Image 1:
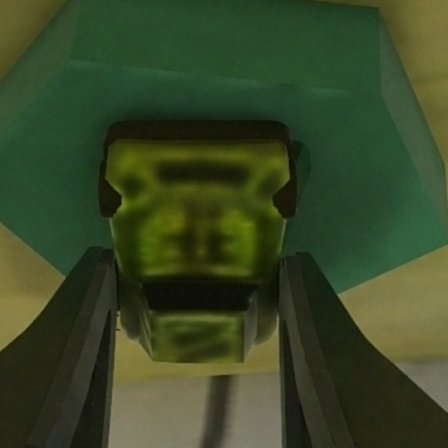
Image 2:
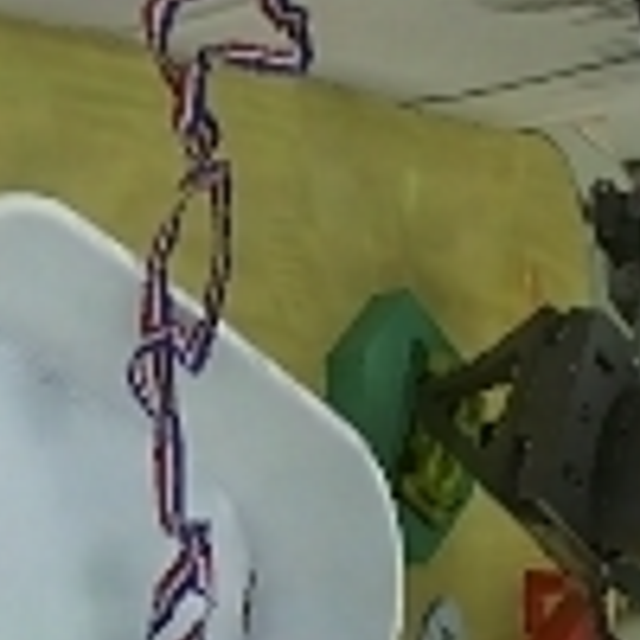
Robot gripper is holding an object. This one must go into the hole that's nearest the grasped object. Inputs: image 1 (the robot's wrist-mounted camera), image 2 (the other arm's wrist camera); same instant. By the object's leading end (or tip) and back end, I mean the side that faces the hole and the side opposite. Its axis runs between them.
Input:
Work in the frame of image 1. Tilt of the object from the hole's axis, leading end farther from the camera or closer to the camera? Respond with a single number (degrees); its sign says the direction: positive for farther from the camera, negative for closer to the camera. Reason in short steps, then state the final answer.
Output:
If it were straight, the object would be seen about 60° from end-on
It's seen about 52° from end-on
Its back end leans 60 - 52 = 8° closer to the camera, so its leading end points farther from the camera
=> 8

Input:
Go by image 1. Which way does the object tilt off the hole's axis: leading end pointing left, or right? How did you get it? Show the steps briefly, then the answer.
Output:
Leading end at (198, 219)
20 mm back along its center line: (197, 306)
If it were straight, that would be at (188, 313)
The difference has a component of 7.5 px right
At about 5.51 px/mm, that's 7.5 / 5.51 = 1.4 mm
Its back end leans asin(1.4 / 20) = 4° that way, so its leading end points left
=> left

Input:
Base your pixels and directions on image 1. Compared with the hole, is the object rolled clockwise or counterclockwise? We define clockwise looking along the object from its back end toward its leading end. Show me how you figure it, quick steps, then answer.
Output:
Across its leading end, its midline runs from (110, 219) to (287, 219)
Matched to the hole, that would run from (110, 213) to (286, 225)
So it's rolled about 6° counterclockwise
=> counterclockwise

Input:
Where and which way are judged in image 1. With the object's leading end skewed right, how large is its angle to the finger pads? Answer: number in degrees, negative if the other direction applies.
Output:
0

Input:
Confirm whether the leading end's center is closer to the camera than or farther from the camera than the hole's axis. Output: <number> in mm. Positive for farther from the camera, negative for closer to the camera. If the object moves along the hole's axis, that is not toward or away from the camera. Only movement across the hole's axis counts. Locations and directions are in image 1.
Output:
-6.3

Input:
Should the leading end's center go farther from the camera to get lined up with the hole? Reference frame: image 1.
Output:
yes

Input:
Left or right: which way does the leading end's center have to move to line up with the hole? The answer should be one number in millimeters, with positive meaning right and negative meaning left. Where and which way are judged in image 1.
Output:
0.5
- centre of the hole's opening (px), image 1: (200, 216)
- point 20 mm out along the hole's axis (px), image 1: (192, 305)
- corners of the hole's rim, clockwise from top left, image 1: (111, 118), (320, 142), (268, 290), (110, 271)
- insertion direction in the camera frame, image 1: [0.12, -0.84, 0.52]
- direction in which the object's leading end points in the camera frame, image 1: [0.05, -0.77, 0.64]
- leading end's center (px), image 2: (428, 440)
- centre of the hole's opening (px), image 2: (422, 425)
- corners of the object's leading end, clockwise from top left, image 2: (421, 348), (465, 389), (432, 532), (388, 494)
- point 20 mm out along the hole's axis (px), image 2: (461, 421)
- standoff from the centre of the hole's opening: 4.5 mm
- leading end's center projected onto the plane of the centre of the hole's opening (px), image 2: (420, 441)
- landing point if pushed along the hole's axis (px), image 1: (200, 200)
